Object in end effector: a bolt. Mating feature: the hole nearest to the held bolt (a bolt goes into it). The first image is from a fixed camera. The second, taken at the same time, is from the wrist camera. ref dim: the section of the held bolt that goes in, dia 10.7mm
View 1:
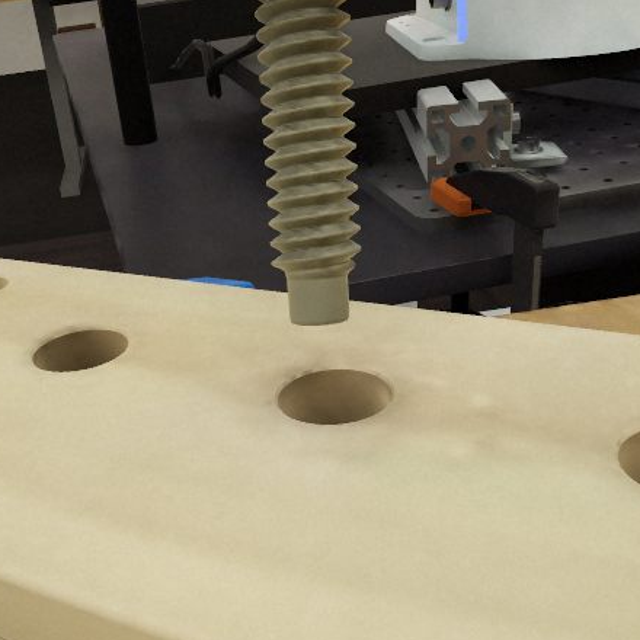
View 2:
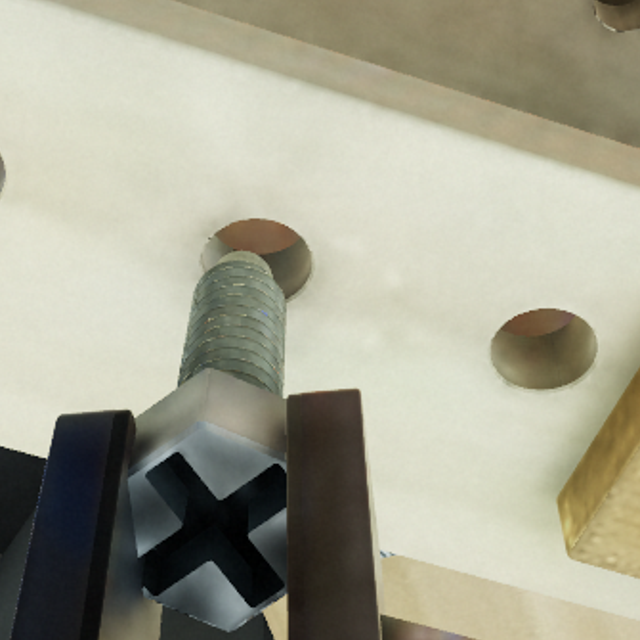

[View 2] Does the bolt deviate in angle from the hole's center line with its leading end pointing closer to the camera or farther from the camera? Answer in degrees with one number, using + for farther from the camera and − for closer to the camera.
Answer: 17
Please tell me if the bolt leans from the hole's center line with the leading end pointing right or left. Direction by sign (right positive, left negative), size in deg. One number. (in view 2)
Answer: 2
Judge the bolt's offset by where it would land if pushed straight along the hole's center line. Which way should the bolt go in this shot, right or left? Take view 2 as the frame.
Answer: It should go right.
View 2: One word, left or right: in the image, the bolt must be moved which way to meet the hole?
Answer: right
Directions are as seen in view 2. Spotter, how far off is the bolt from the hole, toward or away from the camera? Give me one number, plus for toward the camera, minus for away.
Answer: +4 mm
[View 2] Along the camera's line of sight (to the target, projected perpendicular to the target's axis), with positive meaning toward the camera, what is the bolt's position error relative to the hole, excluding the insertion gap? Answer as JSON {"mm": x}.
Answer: {"mm": 4}
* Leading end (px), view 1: (319, 322)
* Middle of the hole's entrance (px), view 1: (333, 393)
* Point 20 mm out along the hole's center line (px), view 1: (322, 239)
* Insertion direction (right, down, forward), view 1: [0.12, 0.88, 0.46]
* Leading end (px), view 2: (242, 277)
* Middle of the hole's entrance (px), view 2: (257, 264)
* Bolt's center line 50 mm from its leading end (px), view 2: (216, 521)
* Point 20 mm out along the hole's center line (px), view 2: (254, 383)
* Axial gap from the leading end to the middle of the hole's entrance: 8 mm
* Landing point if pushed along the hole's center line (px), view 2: (243, 236)
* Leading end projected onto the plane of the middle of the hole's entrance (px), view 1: (324, 376)
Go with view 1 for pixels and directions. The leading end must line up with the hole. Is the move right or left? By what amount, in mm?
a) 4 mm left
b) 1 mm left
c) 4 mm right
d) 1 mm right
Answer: d
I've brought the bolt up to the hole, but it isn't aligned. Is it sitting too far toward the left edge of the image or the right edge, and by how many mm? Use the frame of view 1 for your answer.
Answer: The left edge, 1 mm
